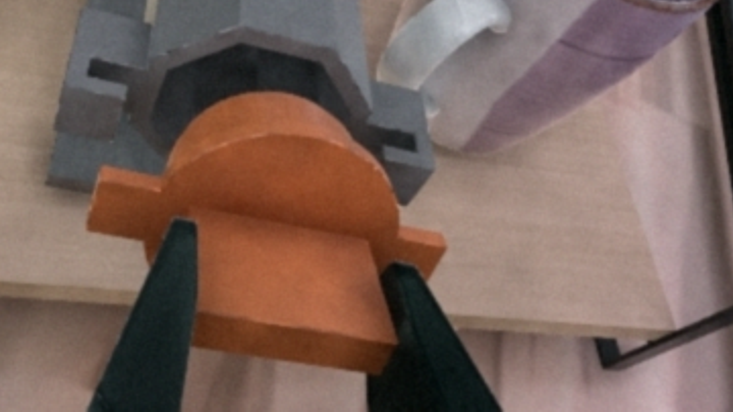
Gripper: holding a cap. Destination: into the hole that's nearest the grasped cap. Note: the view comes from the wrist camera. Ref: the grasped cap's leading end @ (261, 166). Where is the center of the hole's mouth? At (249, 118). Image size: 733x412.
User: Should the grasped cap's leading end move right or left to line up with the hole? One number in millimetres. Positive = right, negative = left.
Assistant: -2.5
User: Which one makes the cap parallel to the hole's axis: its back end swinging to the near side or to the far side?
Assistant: Far side
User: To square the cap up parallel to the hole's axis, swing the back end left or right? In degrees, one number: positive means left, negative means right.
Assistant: 5
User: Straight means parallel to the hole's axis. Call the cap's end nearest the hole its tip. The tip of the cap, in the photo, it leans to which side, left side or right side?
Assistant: left
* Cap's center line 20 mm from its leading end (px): (271, 232)
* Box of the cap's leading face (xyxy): [170, 88, 350, 235]
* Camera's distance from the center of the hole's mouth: 17.1 cm
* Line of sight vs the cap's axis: 37°
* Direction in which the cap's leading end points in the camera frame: [-0.08, -0.55, 0.83]
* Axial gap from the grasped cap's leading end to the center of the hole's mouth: 12.6 mm
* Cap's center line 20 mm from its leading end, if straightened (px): (260, 250)
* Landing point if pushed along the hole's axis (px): (261, 120)
